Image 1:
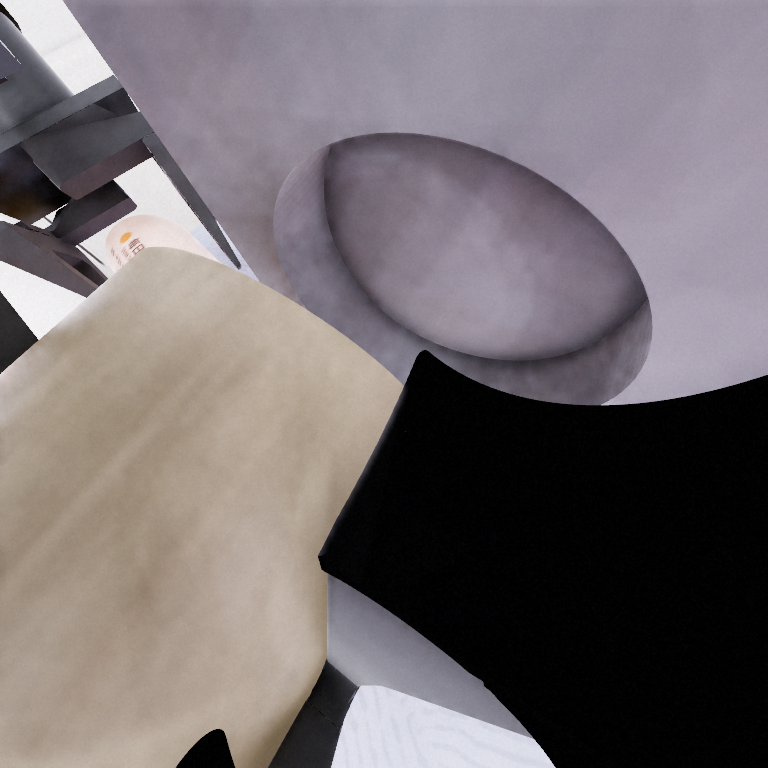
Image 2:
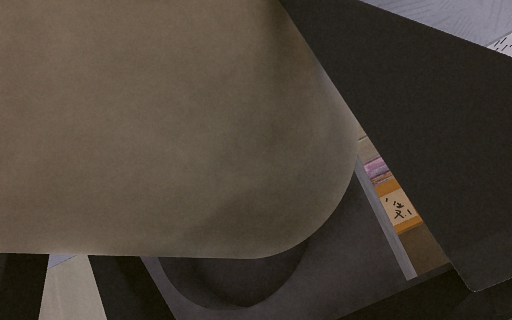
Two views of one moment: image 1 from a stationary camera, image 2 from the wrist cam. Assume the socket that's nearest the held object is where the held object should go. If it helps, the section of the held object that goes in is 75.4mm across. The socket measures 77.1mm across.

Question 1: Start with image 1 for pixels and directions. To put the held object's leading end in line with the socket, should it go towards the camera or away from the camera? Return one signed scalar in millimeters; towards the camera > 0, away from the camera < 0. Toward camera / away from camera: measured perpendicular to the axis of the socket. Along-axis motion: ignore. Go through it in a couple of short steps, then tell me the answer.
Image 1: leading end at (299, 367), socket at (425, 333)
Image 2: leading end at (252, 148), socket at (224, 209)
Let g be the gap along the axis, d the offset away from image 1's camera, and s the offset to the right in image 1
s ≈ -21.8 mm
In image 1 it looks 22.2 mm out along the axis: 0.86 g + 0.5 d + 0.1 s = 22.2
In image 2 it looks -22.5 mm across the axis (down is positive): -0.98 d + 0.19 s = -22.5
Solving: g = 17.5 mm, d = 18.7 mm
Final answer: 18.7
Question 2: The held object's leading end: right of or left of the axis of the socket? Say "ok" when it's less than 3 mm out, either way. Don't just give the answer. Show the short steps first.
Leading end at (299, 367), socket at (425, 333)
Gap along the axis ≈ 17.4 mm
Pushed straight in, it lands at (333, 316)
Its miss has a component of 86.8 px left
Scale that way ≈ 3.97 px/mm
Offset = 86.8 / 3.97 = 21.9 mm
Final answer: left
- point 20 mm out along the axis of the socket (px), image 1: (385, 408)
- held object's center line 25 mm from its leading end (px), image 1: (240, 454)
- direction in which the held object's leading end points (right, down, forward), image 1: [0.46, -0.83, 0.32]
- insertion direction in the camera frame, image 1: [0.45, -0.83, 0.32]
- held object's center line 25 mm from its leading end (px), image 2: (210, 126)
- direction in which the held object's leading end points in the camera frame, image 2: [0.50, 0.24, 0.83]
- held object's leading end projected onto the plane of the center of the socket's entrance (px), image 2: (276, 160)
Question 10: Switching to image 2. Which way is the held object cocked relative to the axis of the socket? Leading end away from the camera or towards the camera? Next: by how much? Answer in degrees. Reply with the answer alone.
1° away
